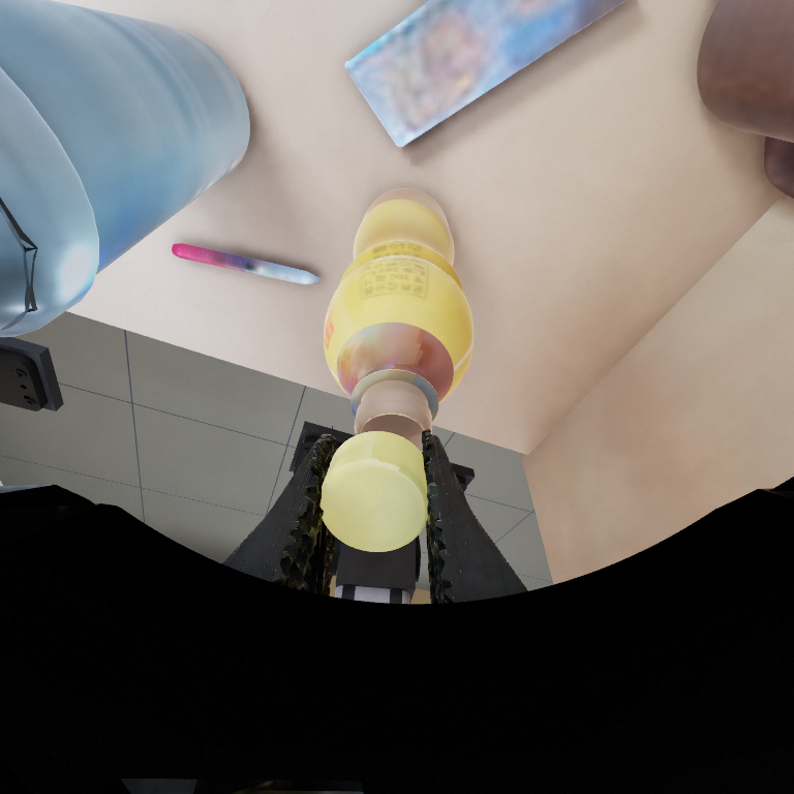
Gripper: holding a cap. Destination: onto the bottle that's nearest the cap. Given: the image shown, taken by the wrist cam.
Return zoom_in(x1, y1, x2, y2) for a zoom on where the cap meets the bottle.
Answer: zoom_in(300, 420, 490, 610)
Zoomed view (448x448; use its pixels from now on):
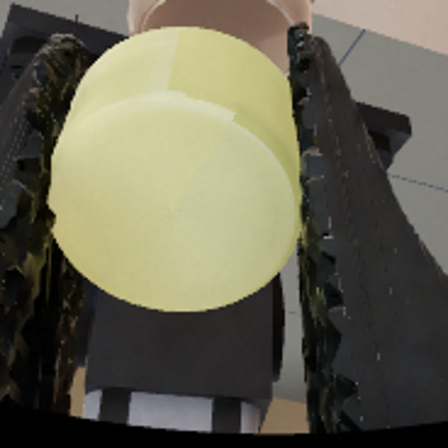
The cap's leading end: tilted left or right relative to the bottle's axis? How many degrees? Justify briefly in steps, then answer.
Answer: Leading end at (187, 131)
10 mm back along its center line: (178, 177)
If it were straight, that would be at (181, 198)
The difference has a component of 4.4 px left
At about 8.31 px/mm, that's 4.4 / 8.31 = 0.5 mm
Its back end leans asin(0.5 / 10) = 3° that way, so its leading end points right
So: Right, 3°
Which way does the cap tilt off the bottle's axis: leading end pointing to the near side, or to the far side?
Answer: Far side
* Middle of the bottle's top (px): (218, 42)
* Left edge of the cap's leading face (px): (71, 120)
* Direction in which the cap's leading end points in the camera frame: [0.06, -0.35, 0.93]
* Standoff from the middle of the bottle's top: 16.7 mm
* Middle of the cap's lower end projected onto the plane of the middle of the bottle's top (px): (196, 37)
